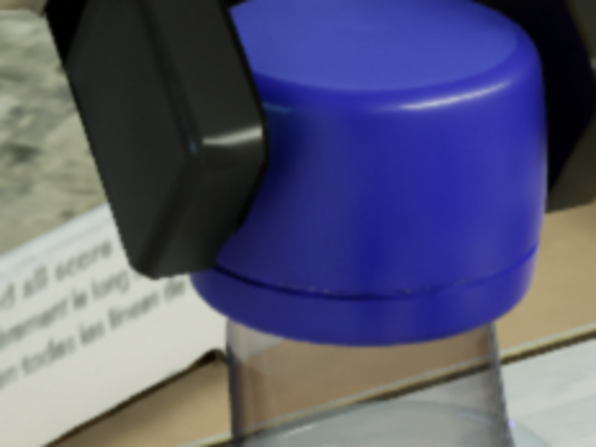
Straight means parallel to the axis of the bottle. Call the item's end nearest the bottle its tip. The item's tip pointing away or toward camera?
toward

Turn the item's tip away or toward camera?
away

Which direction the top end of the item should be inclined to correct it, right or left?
It should be inclined to the left.

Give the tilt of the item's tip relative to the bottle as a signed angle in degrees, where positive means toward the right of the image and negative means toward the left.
-6°

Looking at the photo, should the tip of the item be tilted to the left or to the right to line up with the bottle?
To the right.

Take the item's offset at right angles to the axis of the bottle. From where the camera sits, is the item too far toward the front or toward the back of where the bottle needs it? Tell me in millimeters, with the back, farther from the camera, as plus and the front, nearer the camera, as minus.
-1.5 mm
